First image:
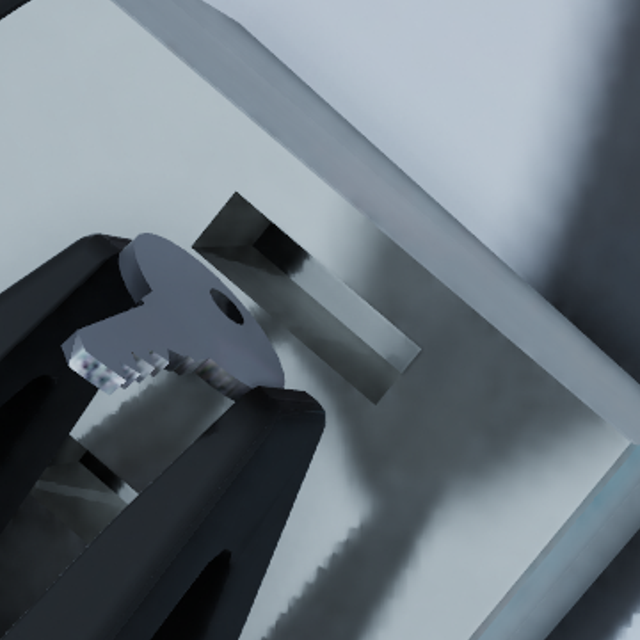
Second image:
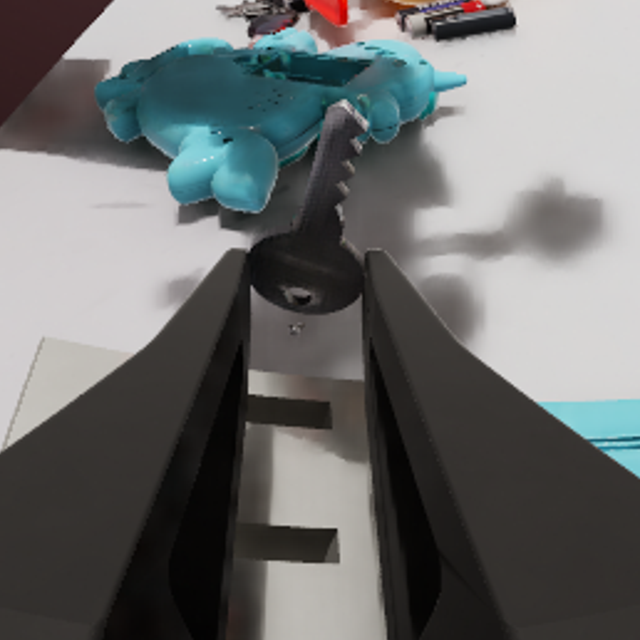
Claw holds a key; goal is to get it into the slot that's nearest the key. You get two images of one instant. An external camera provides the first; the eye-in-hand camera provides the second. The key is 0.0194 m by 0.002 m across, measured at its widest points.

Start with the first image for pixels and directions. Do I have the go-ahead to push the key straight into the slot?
No. Tilt the key's tail end 3° right and 5° up in the image, pivoting on its leading end. Roll it 9° counterclockwise, as seen from its tail end. Then push it straight in.
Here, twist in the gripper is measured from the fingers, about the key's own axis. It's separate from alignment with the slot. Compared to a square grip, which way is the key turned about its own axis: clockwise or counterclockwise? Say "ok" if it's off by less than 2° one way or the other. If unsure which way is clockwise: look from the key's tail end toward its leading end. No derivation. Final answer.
Clockwise
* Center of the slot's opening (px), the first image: x=305, y=297
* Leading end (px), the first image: x=233, y=309
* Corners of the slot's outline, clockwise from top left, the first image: x=235, y=190, x=421, y=349, x=375, y=405, x=190, y=246
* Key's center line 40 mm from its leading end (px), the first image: x=89, y=359
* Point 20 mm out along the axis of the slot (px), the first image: x=256, y=301
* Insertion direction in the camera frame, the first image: [0.19, -0.01, 0.98]
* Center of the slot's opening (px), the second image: x=269, y=410
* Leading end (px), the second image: x=295, y=307
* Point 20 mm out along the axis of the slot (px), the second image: x=283, y=345
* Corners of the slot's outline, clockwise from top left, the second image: x=207, y=388, x=330, y=401, x=332, y=430, x=204, y=417
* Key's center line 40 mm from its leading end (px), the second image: x=343, y=118
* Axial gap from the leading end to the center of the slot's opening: 30.1 mm
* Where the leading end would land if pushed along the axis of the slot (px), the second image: x=271, y=411
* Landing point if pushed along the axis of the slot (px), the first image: x=308, y=303
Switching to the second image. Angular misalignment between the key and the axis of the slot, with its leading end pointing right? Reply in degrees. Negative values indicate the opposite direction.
-1
